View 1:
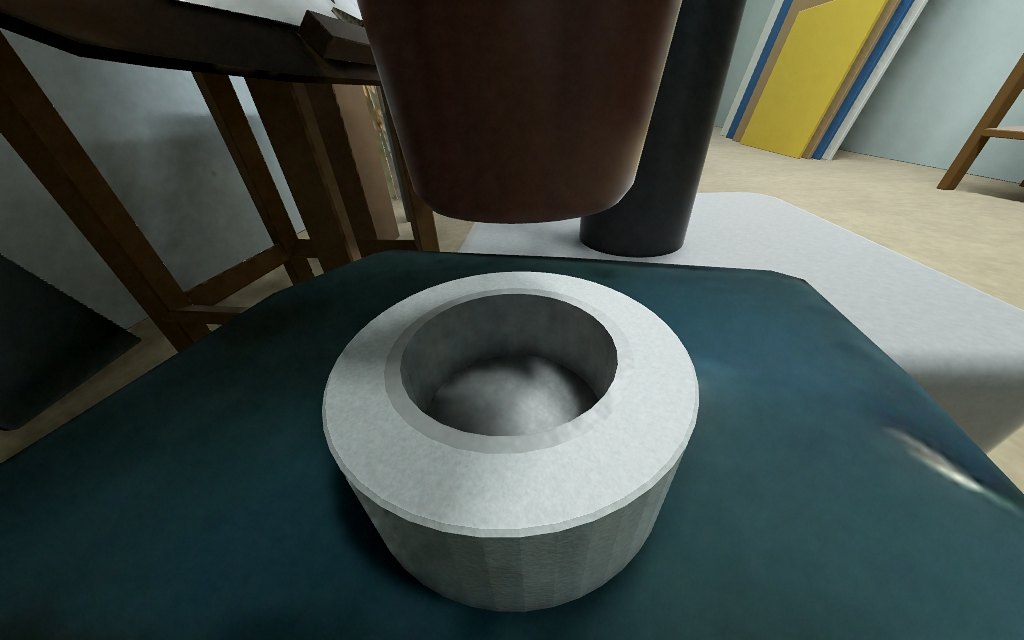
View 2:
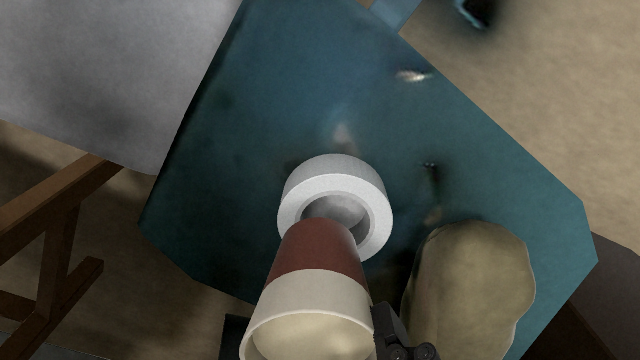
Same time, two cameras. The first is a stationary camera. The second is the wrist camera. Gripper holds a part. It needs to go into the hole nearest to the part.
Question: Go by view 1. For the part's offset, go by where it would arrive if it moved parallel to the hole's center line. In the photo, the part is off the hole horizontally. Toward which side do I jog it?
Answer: The left side
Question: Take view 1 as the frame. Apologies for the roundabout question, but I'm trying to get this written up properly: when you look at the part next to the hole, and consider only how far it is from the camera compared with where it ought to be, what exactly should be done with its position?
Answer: Move it closer to the camera
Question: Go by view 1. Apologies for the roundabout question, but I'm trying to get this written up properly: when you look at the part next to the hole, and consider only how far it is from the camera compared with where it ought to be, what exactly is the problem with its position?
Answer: It's too far from the camera
